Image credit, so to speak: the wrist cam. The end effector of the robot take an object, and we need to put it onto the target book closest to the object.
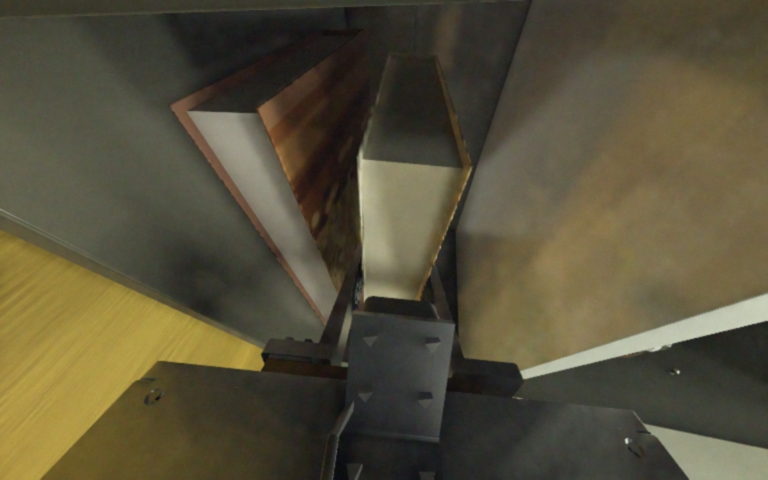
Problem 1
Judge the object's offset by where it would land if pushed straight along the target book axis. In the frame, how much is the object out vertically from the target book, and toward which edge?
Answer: 7 mm, toward the bottom edge

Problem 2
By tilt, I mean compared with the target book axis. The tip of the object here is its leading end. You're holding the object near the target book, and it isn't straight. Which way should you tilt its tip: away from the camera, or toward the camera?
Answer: away
